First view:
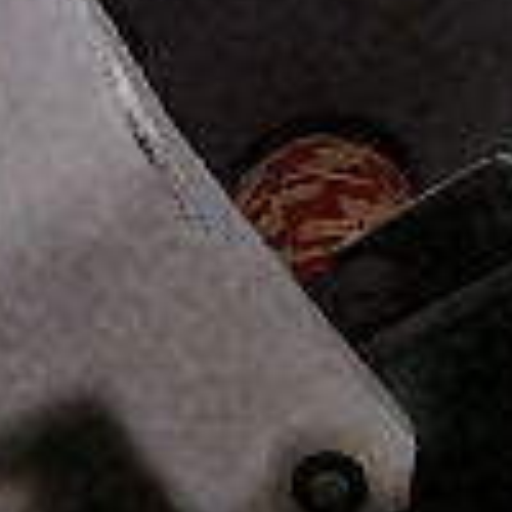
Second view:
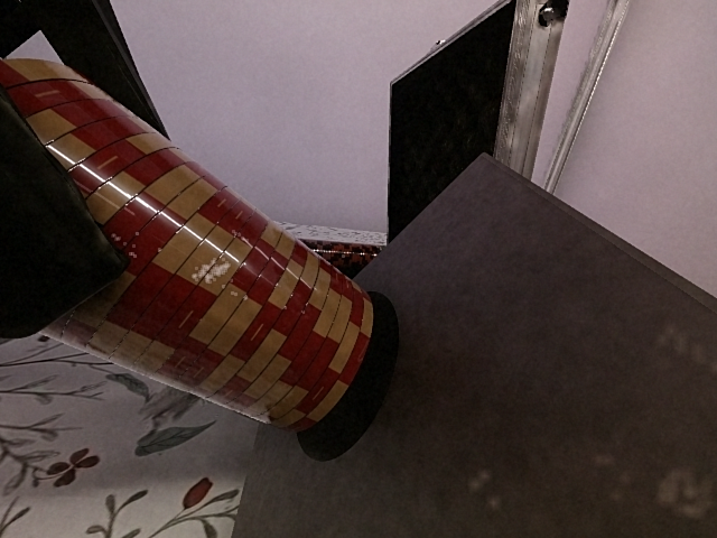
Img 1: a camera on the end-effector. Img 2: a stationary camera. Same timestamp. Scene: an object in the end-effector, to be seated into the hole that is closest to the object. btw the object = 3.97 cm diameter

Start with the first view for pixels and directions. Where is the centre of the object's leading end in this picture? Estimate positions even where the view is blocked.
(323, 221)
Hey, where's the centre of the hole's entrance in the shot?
(324, 206)
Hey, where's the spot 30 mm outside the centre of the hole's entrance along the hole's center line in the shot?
(338, 281)
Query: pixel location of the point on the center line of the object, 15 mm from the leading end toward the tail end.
(326, 253)
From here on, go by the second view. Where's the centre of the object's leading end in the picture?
(319, 349)
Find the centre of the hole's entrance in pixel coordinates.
(340, 363)
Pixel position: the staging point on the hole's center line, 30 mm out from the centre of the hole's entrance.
(237, 317)
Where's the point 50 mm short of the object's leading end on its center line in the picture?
(118, 232)
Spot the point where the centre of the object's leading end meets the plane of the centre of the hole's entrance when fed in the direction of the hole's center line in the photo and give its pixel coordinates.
(341, 359)
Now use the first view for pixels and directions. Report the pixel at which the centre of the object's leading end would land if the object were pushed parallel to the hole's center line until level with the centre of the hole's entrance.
(320, 204)
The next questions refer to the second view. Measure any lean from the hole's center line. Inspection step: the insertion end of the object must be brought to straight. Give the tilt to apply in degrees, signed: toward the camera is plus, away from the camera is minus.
3°
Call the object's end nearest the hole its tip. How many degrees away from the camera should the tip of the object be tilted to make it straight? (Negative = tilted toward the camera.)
-3°
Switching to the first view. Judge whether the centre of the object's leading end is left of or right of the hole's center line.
Left
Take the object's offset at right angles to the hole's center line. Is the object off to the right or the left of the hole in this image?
The left
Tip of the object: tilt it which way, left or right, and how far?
2° to the left
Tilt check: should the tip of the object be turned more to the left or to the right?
left
